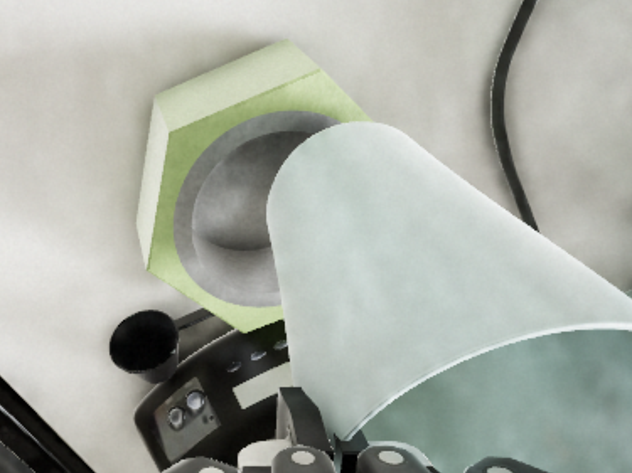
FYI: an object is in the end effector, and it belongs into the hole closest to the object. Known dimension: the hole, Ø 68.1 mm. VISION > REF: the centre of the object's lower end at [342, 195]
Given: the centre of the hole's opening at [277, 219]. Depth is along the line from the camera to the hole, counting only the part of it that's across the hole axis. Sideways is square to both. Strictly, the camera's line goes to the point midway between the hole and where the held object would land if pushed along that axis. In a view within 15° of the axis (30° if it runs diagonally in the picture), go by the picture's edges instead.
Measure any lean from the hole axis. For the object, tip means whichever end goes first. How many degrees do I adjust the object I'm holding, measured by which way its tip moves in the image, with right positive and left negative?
-4°

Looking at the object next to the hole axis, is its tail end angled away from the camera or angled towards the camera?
away

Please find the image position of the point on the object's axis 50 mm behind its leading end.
[388, 274]

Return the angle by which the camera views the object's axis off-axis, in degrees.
35 degrees

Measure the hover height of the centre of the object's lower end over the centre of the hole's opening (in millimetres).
11.1 mm

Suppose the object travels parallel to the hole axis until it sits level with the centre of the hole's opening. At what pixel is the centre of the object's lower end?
[332, 182]
